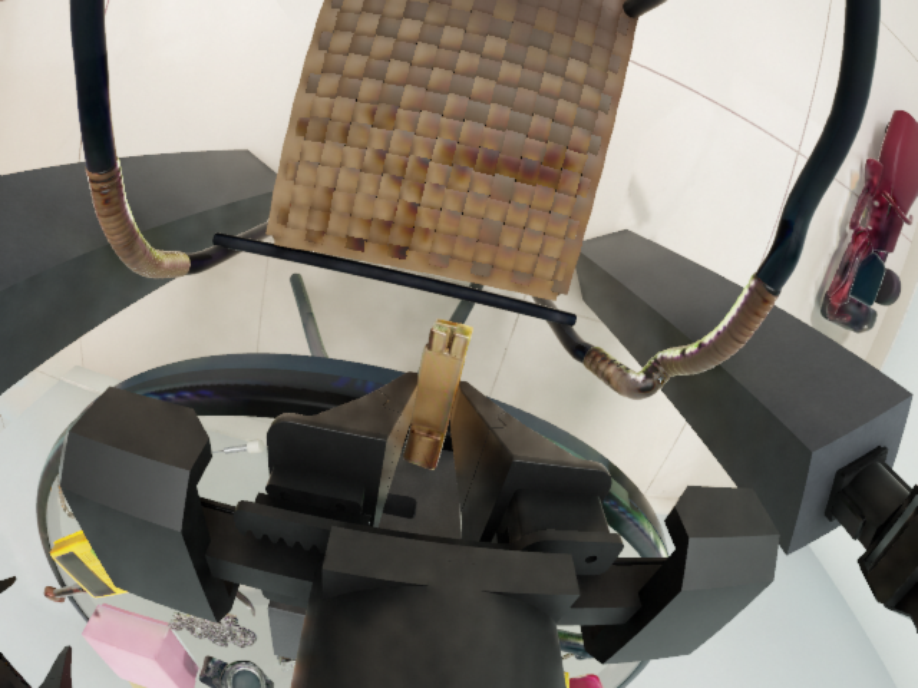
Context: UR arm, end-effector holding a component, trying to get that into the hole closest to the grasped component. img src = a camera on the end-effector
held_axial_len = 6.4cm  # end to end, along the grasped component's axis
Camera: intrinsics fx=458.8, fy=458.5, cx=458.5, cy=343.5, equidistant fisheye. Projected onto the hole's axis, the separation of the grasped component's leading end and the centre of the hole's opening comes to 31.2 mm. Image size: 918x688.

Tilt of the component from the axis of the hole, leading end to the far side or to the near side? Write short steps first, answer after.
If it were straight, the component would be seen about 52° from end-on
It's seen about 47° from end-on
Its tail end leans 52 - 47 = 5° to the near side, so its leading end points to the far side
Final answer: Far side
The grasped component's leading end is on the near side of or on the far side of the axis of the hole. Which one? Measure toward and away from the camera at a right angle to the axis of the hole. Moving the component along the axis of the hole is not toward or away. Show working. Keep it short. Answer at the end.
Leading end at (420, 459), hole at (397, 505)
Gap along the axis ≈ 31.2 mm
Pushed straight in, it lands at (408, 510)
Its miss has a component of 2.4 px to the near side
Scale that way ≈ 1.46 px/mm
Offset = 2.4 / 1.46 = 1.6 mm
Final answer: Near side
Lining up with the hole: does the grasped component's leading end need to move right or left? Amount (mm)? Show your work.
Leading end at (420, 459), hole at (397, 505)
Gap along the axis ≈ 31.2 mm
Pushed straight in, it lands at (408, 510)
Its miss has a component of 12.4 px right
Scale that way ≈ 2.15 px/mm
Offset = 12.4 / 2.15 = 5.8 mm
Final answer: Left, 5.8 mm
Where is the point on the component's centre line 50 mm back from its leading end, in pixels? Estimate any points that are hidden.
(444, 360)
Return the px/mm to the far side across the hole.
1.4
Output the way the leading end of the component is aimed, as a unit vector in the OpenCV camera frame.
[-0.22, 0.86, 0.46]
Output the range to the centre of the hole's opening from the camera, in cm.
21.9 cm
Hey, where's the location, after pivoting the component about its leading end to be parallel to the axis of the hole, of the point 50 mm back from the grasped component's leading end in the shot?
(445, 355)
